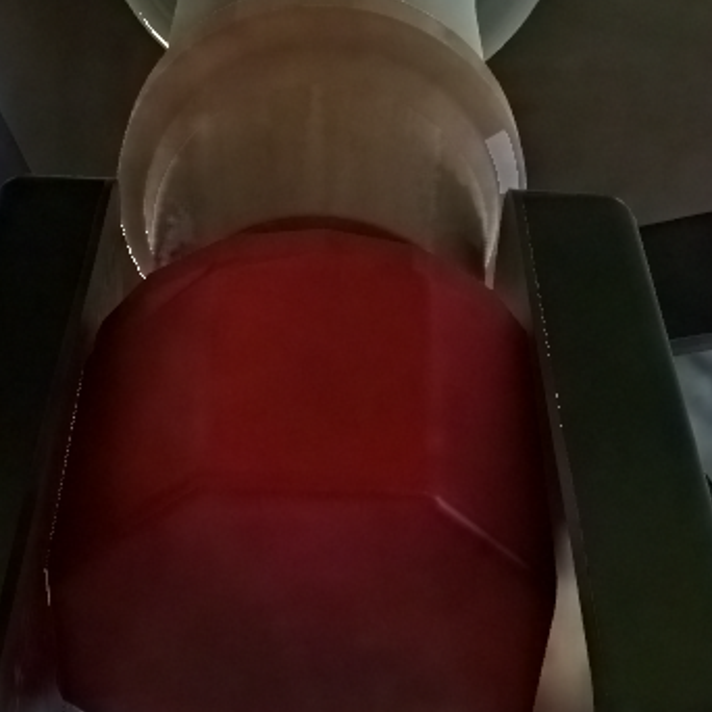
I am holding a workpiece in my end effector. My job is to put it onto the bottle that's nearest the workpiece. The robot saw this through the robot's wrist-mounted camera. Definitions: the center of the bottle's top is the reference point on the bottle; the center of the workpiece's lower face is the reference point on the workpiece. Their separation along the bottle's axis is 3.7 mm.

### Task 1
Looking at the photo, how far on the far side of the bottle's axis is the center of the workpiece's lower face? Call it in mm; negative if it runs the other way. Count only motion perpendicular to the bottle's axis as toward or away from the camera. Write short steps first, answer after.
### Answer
Leading end at (315, 400), bottle at (314, 359)
Gap along the axis ≈ 3.7 mm
Pushed straight on, it lands at (316, 360)
Its miss has a component of 0.5 px to the far side
Scale that way ≈ 15.67 px/mm
Offset = 0.5 / 15.67 = 0.0 mm
Final answer: 0.0
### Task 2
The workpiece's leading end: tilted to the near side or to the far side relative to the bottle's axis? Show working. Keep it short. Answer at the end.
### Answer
If it were straight, the workpiece would be seen about 35° from end-on
It's seen about 48° from end-on
Its tail end leans 48 - 35 = 13° to the far side, so its leading end points to the near side
Final answer: Near side
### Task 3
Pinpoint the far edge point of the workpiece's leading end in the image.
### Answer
(309, 545)
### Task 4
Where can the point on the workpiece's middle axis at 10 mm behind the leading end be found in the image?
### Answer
(309, 562)
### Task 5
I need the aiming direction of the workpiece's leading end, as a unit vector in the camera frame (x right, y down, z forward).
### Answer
[0.05, -0.61, 0.79]
